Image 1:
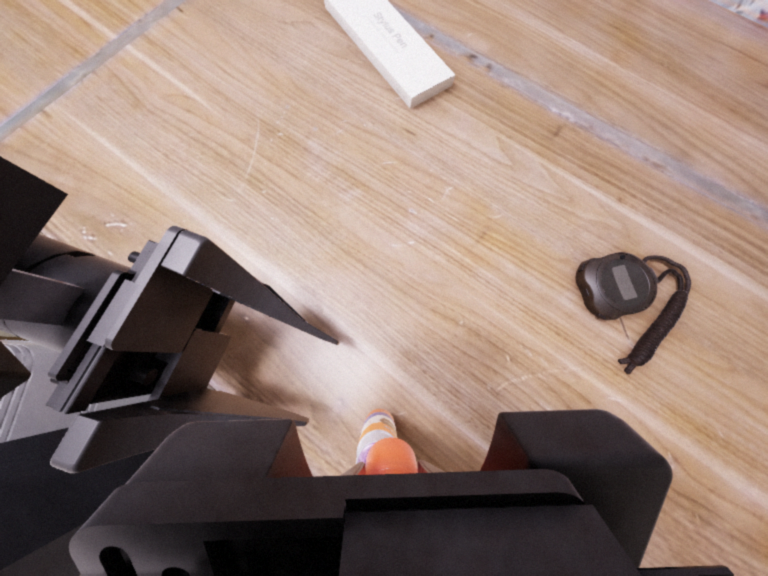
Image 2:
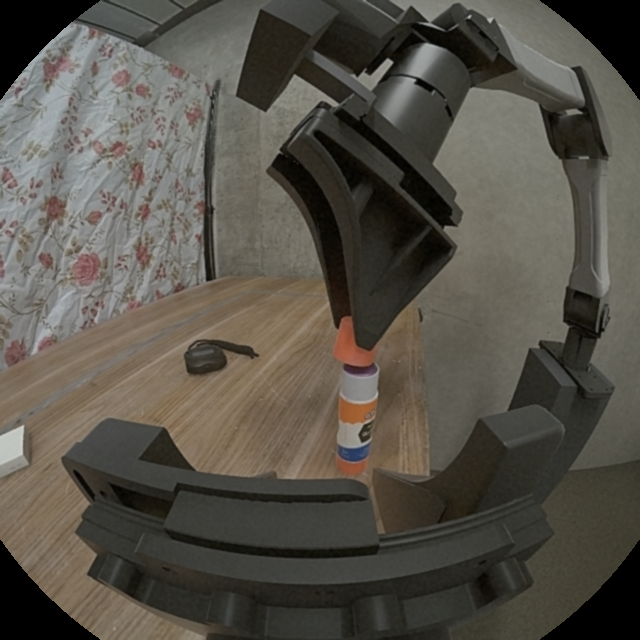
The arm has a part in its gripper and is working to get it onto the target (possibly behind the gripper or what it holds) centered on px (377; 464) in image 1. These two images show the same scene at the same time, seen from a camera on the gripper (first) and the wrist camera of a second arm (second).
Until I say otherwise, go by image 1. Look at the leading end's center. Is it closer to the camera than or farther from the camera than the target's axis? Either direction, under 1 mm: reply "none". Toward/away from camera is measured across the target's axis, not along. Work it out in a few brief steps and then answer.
Image 1: leading end at (390, 462), target at (377, 464)
Image 2: leading end at (352, 357), target at (360, 367)
Let g be the gap along the axis, d the offset away from image 1's camera, and s the offset to the right in image 1
s ≈ 7.3 mm
In image 1 it looks -1.4 mm out along the axis: 0.32 g + 0.95 d - 0.06 s = -1.4
In image 2 it looks 6.5 mm out along the axis: 0.87 g + 0.26 d + 0.43 s = 6.5
Solving: g = 4.6 mm, d = -2.6 mm
=> closer

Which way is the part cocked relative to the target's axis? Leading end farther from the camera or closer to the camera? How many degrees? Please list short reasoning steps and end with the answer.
If it were straight, the part would be seen about 18° from end-on
It's seen about 31° from end-on
Its tail end leans 31 - 18 = 13° farther from the camera, so its leading end points closer to the camera
=> 13 degrees closer
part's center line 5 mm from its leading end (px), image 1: (391, 468)
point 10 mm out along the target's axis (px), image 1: (377, 472)
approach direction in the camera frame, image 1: [-0.01, 0.23, 0.97]
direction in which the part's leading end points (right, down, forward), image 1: [0.00, 0.01, 1.00]
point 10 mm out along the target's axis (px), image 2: (361, 354)
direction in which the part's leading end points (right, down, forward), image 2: [-0.21, 0.94, 0.26]
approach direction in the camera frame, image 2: [0.00, 0.94, 0.34]
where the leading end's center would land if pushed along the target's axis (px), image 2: (352, 363)
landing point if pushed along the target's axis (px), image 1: (390, 459)

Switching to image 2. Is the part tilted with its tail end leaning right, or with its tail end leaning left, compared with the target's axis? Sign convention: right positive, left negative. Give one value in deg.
11

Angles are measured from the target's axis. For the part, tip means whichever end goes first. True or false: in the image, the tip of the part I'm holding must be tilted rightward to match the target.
True
